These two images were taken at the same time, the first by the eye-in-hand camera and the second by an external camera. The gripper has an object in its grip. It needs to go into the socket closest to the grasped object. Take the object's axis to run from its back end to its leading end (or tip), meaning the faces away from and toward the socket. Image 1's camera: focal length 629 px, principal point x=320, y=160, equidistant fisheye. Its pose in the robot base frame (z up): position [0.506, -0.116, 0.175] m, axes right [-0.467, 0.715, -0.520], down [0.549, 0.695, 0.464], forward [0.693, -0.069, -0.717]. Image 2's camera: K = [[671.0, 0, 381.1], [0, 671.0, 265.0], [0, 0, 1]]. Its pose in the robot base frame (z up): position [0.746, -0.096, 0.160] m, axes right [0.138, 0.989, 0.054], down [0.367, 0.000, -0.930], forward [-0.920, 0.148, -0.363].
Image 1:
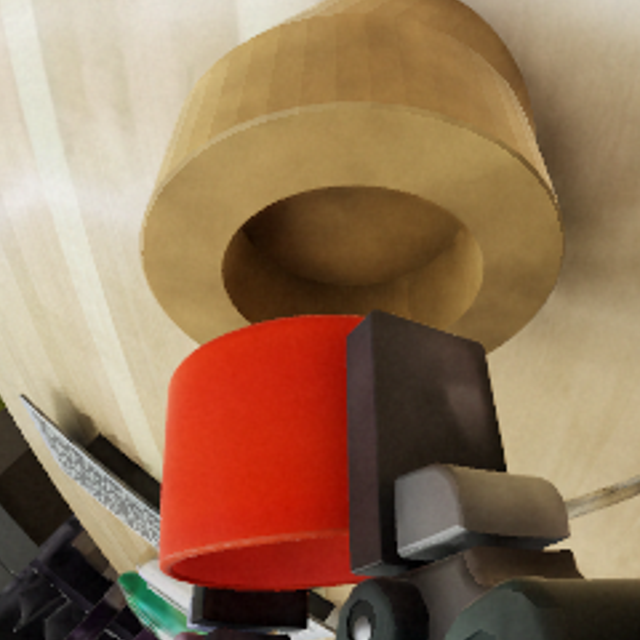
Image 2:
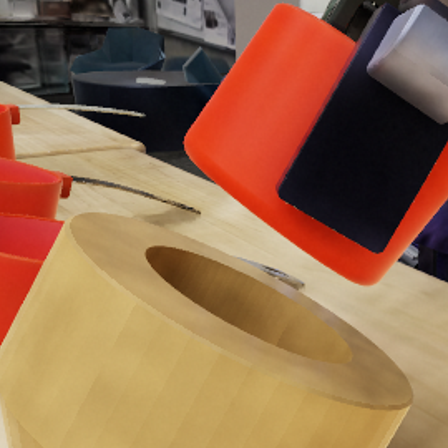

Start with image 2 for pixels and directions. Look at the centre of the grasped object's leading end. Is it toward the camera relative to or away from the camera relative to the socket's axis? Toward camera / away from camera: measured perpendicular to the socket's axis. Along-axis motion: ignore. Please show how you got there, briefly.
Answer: Image 2: leading end at x=277, y=220, socket at x=253, y=302
Image 1: leading end at x=306, y=380, socket at x=352, y=283
Let g be the gap along the axis, d the offset away from image 2's camera, and s the offset to the right in image 2
s ≈ -4.1 mm
In image 2 it looks 17.8 mm out along the axis: 0.98 g + 0.22 d = 17.8
In image 1 it looks 18.1 mm out along the axis: 0.77 g - 0.49 d + 0.41 s = 18.1
Solving: g = 20.1 mm, d = -8.7 mm
So: toward
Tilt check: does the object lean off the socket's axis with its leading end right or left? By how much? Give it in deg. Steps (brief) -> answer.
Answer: Leading end at x=277, y=220
10 mm back along its center line: x=305, y=184
If it were straight, that would be at x=299, y=180
The difference has a component of 7.1 px right
At about 4.72 px/mm, that's 7.1 / 4.72 = 1.5 mm
Its back end leans asin(1.5 / 10) = 9° that way, so its leading end points left
So: left, 9°
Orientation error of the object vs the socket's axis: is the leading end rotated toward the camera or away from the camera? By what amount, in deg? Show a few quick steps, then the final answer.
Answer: If it were straight, the object would be seen about 84° from end-on
It's seen about 86° from end-on
Its back end leans 86 - 84 = 2° away from the camera, so its leading end points toward the camera
So: toward, 2°
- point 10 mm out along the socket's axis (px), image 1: x=353, y=324
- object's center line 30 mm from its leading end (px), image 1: x=323, y=537
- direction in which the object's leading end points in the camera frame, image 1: [-0.11, -0.68, 0.72]
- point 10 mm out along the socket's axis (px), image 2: x=273, y=264
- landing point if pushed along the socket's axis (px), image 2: x=232, y=301
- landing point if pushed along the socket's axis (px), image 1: x=310, y=296
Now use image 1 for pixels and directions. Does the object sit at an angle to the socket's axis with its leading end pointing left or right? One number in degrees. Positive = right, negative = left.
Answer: -8
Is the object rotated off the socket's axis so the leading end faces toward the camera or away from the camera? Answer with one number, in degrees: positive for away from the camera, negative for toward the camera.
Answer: -4
